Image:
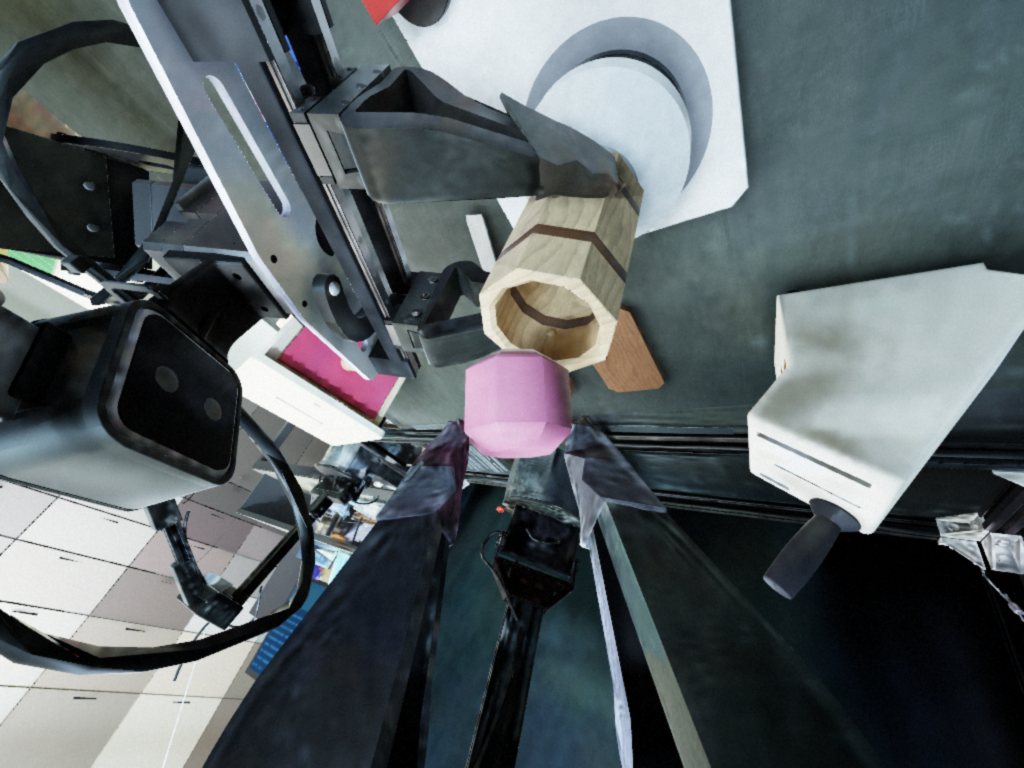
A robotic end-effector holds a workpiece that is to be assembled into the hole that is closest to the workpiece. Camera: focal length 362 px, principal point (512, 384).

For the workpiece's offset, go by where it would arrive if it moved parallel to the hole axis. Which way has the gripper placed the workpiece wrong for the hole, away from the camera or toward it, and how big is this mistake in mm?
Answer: Toward the camera, 3 mm.

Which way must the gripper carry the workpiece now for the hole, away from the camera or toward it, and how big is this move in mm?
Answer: Away from the camera, 3 mm.

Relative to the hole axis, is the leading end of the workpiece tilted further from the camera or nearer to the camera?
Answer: Nearer

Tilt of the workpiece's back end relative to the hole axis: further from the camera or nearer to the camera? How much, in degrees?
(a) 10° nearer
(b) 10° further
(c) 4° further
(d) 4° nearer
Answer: b

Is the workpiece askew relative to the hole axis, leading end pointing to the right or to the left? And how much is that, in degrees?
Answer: Left, 20°

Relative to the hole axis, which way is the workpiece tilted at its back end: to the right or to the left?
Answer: Right
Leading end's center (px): (515, 363)
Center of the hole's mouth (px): (544, 327)
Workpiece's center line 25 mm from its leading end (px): (518, 452)
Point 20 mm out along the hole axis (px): (526, 377)
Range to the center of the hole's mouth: 11.5 cm
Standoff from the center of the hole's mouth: 18 mm
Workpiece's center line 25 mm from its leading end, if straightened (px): (485, 441)
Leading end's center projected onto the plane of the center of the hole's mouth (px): (533, 317)
